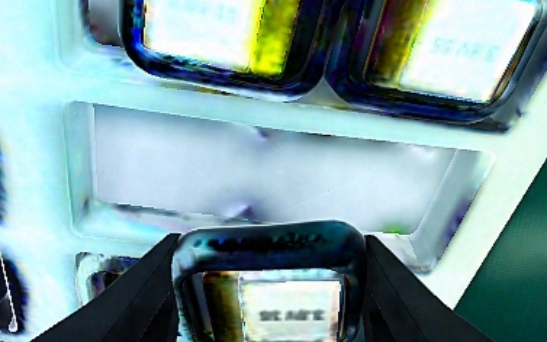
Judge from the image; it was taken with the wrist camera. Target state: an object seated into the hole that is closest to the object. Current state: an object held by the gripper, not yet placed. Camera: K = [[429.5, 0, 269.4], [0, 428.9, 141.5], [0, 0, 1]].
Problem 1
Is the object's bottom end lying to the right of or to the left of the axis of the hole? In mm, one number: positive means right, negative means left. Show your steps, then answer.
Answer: Leading end at [268, 270], hole at [269, 198]
Gap along the axis ≈ 17.8 mm
Pushed straight in, it lands at [268, 224]
Its miss has a component of 0.6 px left
Scale that way ≈ 3.34 px/mm
Offset = 0.6 / 3.34 = 0.2 mm
Final answer: -0.2

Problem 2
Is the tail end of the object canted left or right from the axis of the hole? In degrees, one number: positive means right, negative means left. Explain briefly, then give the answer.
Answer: Leading end at [268, 270]
10 mm back along its center line: [267, 301]
If it were straight, that would be at [267, 302]
The difference has a component of 0.5 px left
At about 3.97 px/mm, that's 0.5 / 3.97 = 0.1 mm
Its tail end leans asin(0.1 / 10) = 1° that way, so its leading end points right
Final answer: -1

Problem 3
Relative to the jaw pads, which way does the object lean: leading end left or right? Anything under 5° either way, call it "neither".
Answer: neither

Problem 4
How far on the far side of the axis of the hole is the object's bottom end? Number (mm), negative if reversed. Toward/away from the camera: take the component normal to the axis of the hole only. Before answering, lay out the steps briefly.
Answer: Leading end at [268, 270], hole at [269, 198]
Gap along the axis ≈ 17.8 mm
Pushed straight in, it lands at [268, 224]
Its miss has a component of 26.4 px to the far side
Scale that way ≈ 2.51 px/mm
Offset = 26.4 / 2.51 = 10.5 mm
Final answer: 10.5

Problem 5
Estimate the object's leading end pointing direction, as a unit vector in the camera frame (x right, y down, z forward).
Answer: [0.02, -0.52, 0.85]
